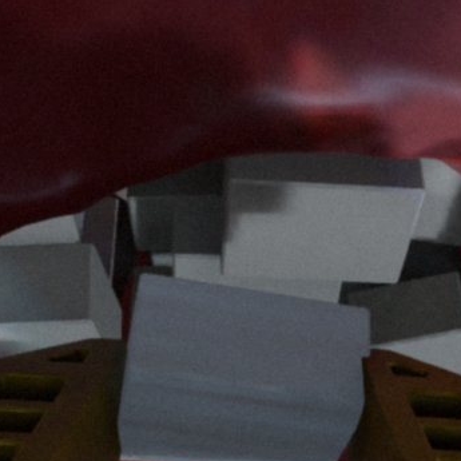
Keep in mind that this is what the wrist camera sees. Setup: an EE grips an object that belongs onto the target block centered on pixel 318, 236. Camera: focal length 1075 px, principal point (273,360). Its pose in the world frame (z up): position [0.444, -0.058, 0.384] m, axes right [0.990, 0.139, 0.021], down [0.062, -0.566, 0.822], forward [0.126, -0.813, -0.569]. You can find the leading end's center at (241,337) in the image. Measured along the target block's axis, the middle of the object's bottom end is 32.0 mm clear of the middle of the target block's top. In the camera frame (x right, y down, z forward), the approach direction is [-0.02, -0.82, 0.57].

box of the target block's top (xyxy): [219, 179, 427, 286]
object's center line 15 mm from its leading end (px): (236,417)
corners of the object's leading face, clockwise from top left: (141,269), (370,306), (326,394), (123,365)
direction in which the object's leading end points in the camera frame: [0.04, -0.84, 0.55]
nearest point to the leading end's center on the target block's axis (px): (326,377)
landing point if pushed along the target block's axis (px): (240,192)
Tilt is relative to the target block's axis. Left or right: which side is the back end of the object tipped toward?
Left
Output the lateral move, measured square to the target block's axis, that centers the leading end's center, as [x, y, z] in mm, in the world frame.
[15.9, -10.2, 0.0]
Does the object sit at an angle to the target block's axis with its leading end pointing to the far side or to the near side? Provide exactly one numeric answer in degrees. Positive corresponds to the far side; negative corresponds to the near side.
-1.4
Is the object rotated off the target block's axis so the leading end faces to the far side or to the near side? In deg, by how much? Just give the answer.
near side, 1.4 deg
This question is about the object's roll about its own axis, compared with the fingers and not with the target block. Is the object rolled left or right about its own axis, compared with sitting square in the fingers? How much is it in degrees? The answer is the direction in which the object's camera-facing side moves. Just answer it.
right, 9.4 deg
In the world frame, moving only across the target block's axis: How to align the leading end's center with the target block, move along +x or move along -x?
+x
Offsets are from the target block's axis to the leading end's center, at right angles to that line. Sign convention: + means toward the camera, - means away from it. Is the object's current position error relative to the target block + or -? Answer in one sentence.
The error is +.
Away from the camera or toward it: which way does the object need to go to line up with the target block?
away
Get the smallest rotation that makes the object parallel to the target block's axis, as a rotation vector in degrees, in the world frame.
[-2, 3, 0]
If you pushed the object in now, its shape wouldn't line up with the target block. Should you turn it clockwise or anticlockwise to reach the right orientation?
Turn it anticlockwise.
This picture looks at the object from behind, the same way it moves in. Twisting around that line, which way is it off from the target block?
Clockwise.
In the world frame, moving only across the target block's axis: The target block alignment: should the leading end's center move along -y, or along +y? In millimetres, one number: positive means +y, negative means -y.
-10.2
